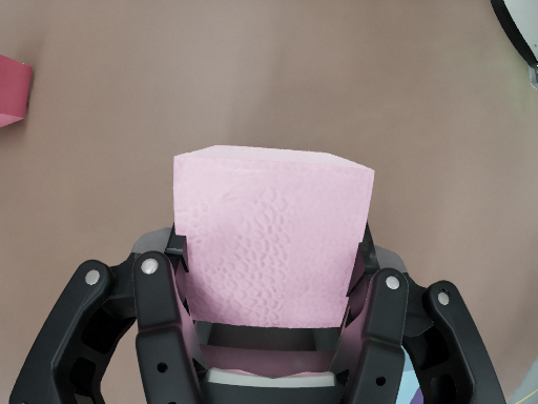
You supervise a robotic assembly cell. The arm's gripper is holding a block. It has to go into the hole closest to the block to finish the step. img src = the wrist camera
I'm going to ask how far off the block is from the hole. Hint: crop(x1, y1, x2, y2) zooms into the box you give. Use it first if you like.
crop(110, 70, 420, 380)
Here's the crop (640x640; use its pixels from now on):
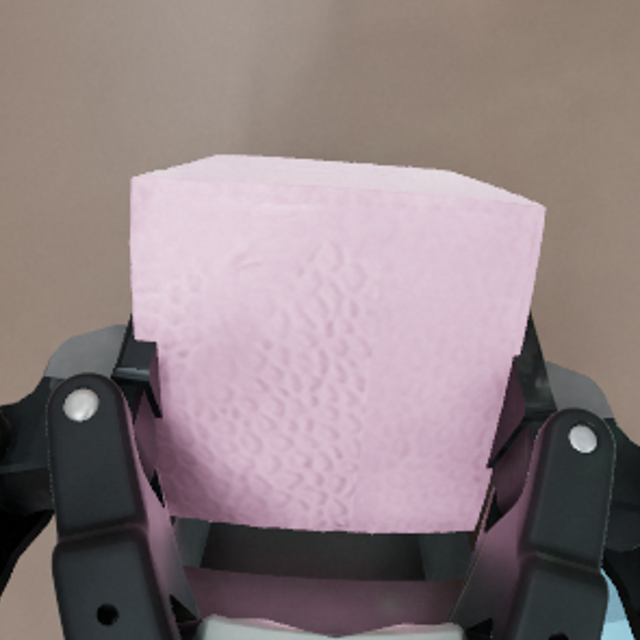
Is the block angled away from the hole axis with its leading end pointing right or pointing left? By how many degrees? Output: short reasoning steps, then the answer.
Leading end at x=316, y=440
50 mm back along its center line: x=331, y=223
If it were straight, that would be at x=336, y=226
The difference has a component of 5.8 px left
At about 5.13 px/mm, that's 5.8 / 5.13 = 1.1 mm
Its back end leans asin(1.1 / 50) = 1° that way, so its leading end points right
Answer: right, 1°
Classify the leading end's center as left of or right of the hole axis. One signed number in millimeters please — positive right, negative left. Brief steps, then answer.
Leading end at x=316, y=440, hole at x=323, y=476
Gap along the axis ≈ 9.3 mm
Pushed straight in, it lands at x=313, y=471
Its miss has a component of 11.0 px left
Scale that way ≈ 4.22 px/mm
Offset = 11.0 / 4.22 = 2.6 mm
Answer: -2.6
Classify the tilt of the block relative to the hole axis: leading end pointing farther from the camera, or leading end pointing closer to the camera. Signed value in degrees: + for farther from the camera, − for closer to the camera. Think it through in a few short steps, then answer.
If it were straight, the block would be seen about 54° from end-on
It's seen about 56° from end-on
Its back end leans 56 - 54 = 2° farther from the camera, so its leading end points closer to the camera
Answer: -2
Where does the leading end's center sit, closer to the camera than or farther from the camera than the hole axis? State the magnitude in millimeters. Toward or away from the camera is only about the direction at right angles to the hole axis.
farther, 1.4 mm
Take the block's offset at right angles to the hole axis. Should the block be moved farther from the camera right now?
No
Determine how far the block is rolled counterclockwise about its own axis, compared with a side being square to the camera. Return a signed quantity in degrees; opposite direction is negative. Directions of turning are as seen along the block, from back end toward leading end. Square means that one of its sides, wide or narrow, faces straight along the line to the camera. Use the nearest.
1
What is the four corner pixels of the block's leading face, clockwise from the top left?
x=212, y=372, x=423, y=385, x=476, y=534, x=149, y=516
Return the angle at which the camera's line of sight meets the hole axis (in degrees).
50°
